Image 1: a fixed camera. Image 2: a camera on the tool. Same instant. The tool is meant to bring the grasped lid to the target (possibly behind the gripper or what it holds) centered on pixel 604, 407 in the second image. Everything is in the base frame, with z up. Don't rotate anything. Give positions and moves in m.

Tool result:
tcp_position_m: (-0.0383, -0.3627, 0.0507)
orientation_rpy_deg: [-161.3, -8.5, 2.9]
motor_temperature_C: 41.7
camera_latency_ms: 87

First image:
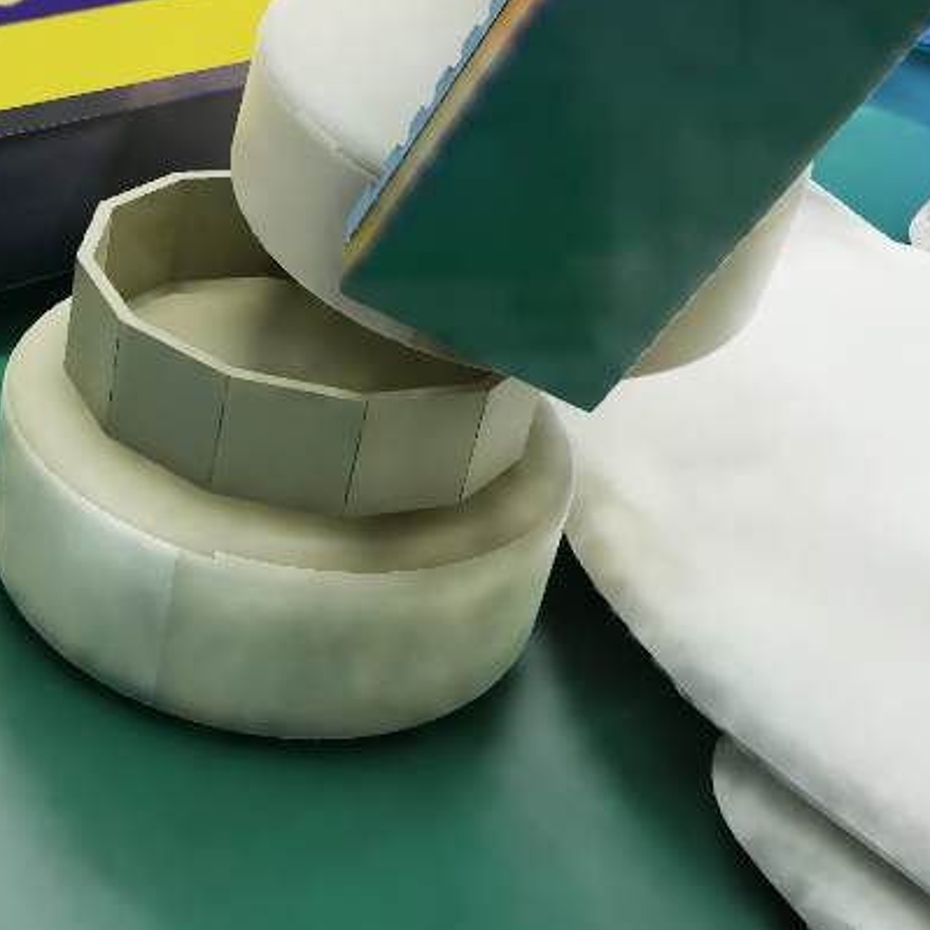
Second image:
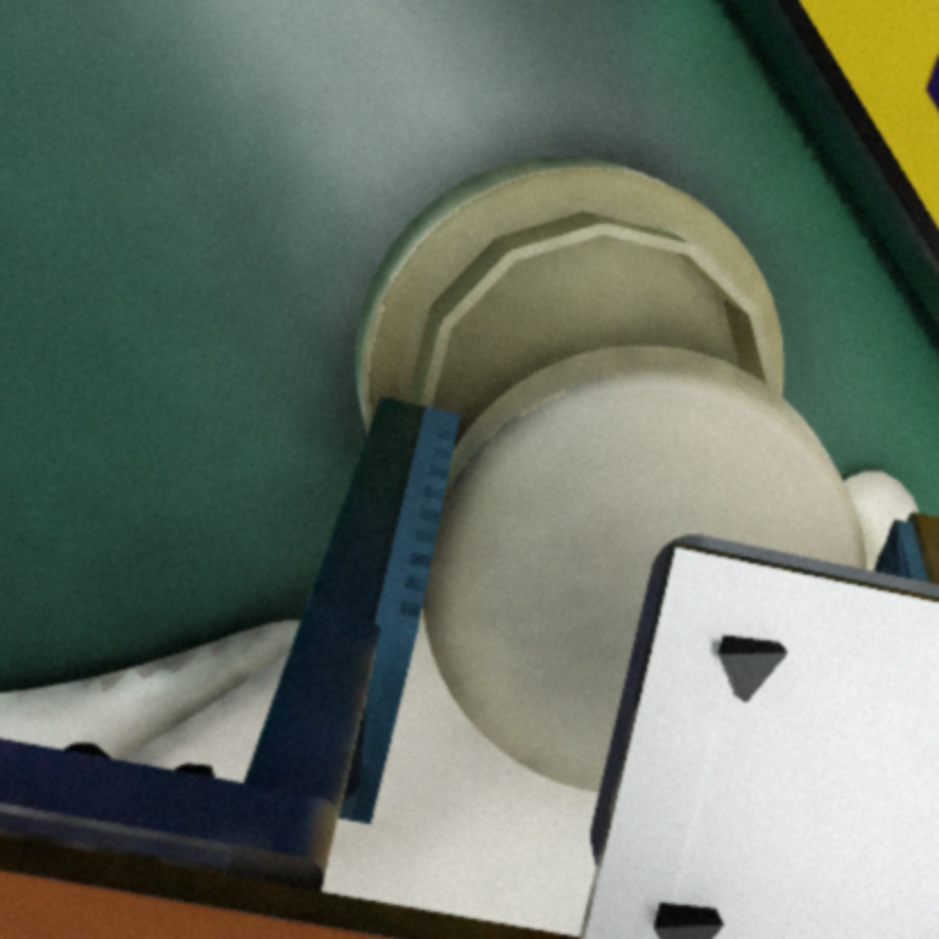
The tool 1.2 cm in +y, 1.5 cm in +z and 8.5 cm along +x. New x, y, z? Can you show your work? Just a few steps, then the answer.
Now at (-0.0383, -0.3627, 0.0507)
Move by (0.0850, 0.0120, 0.0150)
x: -0.0383 + 0.0850 = 0.0467
y: -0.3627 + 0.0120 = -0.3507
z: 0.0507 + 0.0150 = 0.0657
So: (0.0467, -0.3507, 0.0657)
